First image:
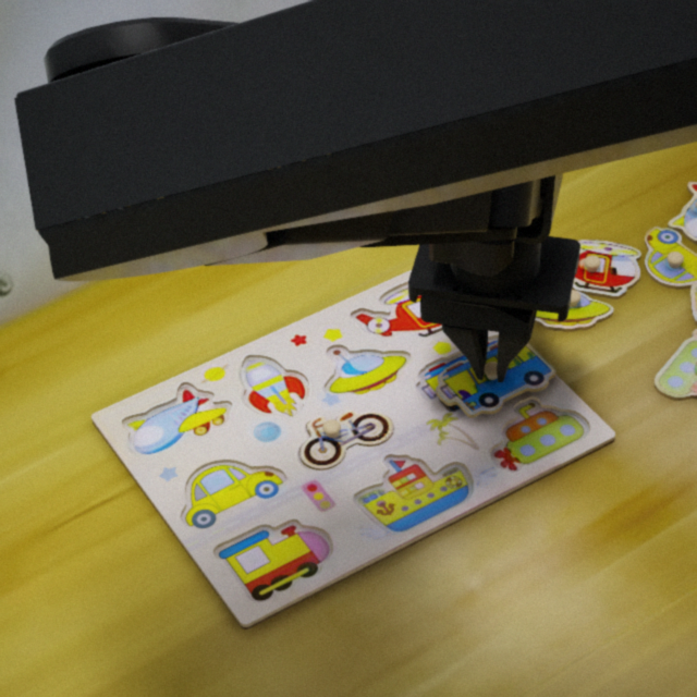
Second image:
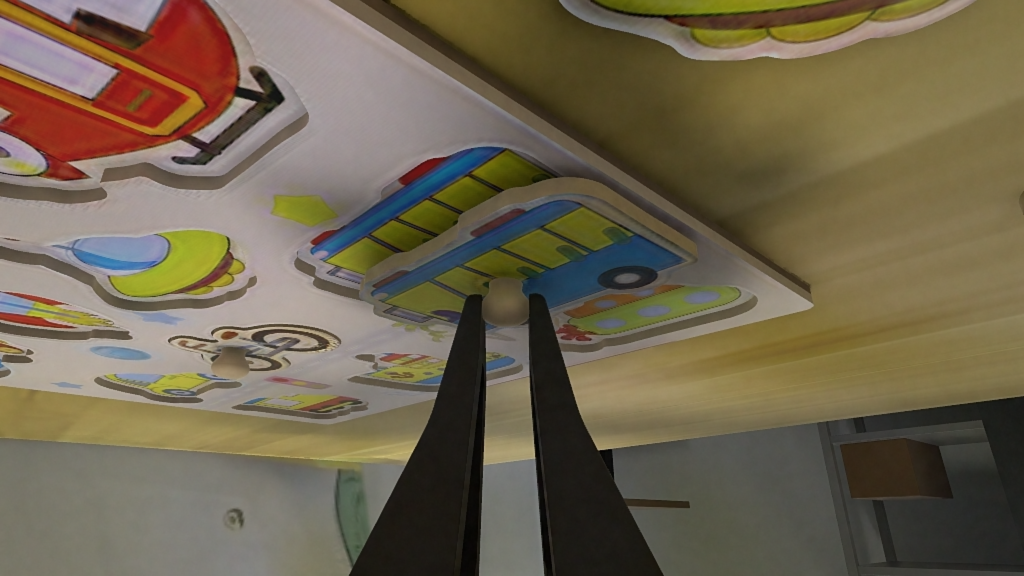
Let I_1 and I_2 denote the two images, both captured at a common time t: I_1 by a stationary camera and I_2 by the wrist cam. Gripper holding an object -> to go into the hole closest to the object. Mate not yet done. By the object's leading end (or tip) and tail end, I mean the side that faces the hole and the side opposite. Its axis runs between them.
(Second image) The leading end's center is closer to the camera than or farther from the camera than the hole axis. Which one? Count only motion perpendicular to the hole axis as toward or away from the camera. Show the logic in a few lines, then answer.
The second image: leading end at [507, 273], hole at [446, 255]
The first image: leading end at [492, 380], hole at [473, 374]
Let g be the gap along the axis, d the offset away from the second image's camera, and s the offset to the right in the second image
s ≈ 14.5 mm
In the second image it looks 3.7 mm out along the axis: 0.9 g + 0.44 d - 0.03 s = 3.7
In the first image it looks -4.2 mm out along the axis: 0.69 g - 0.7 d - 0.19 s = -4.2
Solving: g = 2.4 mm, d = 4.4 mm
=> Farther
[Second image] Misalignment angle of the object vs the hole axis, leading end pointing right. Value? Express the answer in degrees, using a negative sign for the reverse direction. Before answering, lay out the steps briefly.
Leading end at [507, 273]
10 mm back along its center line: [507, 312]
If it were straight, that would be at [508, 312]
The difference has a component of 0.1 px left
At about 4.28 px/mm, that's 0.1 / 4.28 = 0.0 mm
Its tail end leans asin(0.0 / 10) = 0° that way
=> 0
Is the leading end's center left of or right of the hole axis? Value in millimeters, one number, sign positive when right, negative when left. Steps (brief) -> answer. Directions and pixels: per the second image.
Leading end at [507, 273], hole at [446, 255]
Gap along the axis ≈ 2.4 mm
Pushed straight in, it lands at [507, 264]
Its miss has a component of 61.2 px right
Scale that way ≈ 4.22 px/mm
Offset = 61.2 / 4.22 = 14.5 mm
=> 14.5
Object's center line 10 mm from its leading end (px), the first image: [492, 370]
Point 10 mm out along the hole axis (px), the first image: [473, 364]
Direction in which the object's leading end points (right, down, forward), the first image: [0.05, 0.70, 0.71]
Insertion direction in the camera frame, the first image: [0.05, 0.70, 0.72]
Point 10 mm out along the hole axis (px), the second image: [445, 294]
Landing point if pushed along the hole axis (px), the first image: [492, 382]
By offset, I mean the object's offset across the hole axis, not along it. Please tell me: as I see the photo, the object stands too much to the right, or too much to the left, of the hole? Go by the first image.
Too much to the right
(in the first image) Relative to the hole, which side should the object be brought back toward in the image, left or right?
Left
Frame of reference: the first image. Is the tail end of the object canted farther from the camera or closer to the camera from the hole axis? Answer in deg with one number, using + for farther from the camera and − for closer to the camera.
0
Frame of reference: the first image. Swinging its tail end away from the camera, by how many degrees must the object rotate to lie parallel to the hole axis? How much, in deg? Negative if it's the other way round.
0
